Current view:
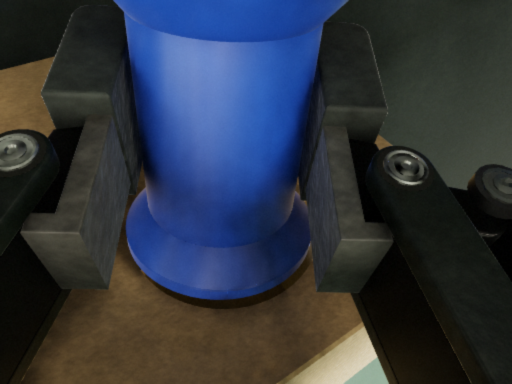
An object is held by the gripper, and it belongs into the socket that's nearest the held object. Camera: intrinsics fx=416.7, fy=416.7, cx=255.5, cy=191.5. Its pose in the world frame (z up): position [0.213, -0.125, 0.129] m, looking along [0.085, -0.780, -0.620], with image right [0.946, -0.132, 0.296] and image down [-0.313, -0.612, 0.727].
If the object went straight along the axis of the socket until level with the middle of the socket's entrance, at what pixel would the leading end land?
(221, 236)

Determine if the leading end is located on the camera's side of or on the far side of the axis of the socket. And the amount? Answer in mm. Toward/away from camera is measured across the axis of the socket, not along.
3 mm to the camera's side

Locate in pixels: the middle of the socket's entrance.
(225, 221)

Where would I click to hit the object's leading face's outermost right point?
(309, 226)

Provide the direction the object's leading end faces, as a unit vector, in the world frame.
[-0.25, -0.96, 0.15]

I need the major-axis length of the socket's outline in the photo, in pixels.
190

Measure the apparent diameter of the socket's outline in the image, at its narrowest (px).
152

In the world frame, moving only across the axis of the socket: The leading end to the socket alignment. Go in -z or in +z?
-z

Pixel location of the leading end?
(220, 225)

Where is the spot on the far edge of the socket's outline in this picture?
(224, 156)

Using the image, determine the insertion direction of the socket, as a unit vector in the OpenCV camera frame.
[-0.06, 0.66, 0.75]

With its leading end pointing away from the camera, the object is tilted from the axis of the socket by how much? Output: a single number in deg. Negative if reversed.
-9

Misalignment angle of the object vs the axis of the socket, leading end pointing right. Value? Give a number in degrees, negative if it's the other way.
-1

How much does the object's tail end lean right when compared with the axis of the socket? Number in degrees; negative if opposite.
1

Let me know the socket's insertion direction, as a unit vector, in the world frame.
[-0.20, -0.98, 0.00]

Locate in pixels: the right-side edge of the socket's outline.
(317, 220)
